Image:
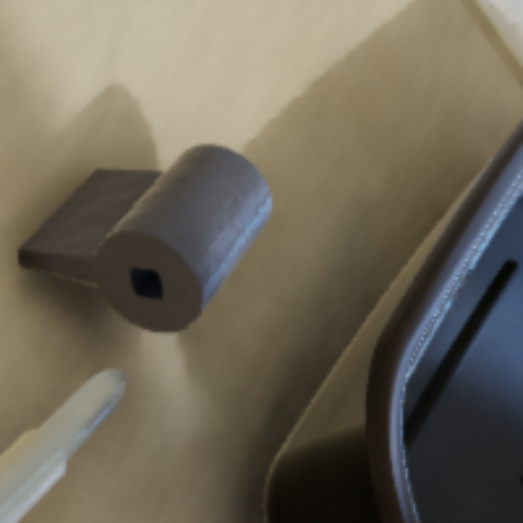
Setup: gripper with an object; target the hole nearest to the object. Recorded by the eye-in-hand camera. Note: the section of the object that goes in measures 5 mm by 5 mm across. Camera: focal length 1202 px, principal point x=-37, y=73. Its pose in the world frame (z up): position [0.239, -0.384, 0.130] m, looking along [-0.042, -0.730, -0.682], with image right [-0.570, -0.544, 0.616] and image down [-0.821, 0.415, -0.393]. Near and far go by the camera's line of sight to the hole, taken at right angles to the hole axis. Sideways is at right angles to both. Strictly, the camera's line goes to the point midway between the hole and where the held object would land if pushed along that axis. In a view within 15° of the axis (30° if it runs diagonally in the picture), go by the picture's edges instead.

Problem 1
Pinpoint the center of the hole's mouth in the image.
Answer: x=146, y=283
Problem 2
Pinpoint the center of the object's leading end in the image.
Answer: x=123, y=373
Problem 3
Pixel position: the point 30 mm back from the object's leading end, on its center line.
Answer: x=10, y=487
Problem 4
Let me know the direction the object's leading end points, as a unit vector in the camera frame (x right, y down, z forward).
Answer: [0.62, -0.35, 0.71]
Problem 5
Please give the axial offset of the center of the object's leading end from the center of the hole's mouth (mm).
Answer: 18.3 mm
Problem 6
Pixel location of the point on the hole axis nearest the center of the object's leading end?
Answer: x=95, y=347
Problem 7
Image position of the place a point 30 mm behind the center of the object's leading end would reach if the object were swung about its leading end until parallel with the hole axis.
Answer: x=26, y=503
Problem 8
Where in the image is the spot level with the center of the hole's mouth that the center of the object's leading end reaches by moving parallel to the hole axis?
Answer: x=172, y=307
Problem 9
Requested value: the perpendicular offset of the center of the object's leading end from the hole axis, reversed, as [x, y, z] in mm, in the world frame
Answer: [5.5, 0.0, -1.7]
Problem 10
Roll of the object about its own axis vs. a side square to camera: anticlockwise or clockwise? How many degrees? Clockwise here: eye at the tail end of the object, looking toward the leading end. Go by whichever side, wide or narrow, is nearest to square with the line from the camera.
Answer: Hard to tell from this view: somewhere between 7° anticlockwise and 36° anticlockwise. I'd look again from closer, or from another side.
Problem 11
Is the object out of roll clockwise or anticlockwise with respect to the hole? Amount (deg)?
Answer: Can't tell exactly from this view: somewhere between 37° clockwise and 8° clockwise. I'd look again from closer, or from another side.
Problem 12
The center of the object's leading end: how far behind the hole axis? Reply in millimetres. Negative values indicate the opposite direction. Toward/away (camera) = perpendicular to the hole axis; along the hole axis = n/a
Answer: +0.6
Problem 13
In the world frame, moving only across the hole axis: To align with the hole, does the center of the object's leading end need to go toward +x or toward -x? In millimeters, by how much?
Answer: +x, 5.5 mm
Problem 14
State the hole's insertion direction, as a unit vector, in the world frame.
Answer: [0.00, -1.00, 0.00]
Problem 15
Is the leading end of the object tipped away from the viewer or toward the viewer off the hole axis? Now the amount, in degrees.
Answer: Away, 1°
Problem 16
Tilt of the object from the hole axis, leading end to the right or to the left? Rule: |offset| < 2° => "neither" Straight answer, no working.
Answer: Right
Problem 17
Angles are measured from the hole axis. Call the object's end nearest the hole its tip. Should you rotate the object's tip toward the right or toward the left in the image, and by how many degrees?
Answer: Toward the left, 6°
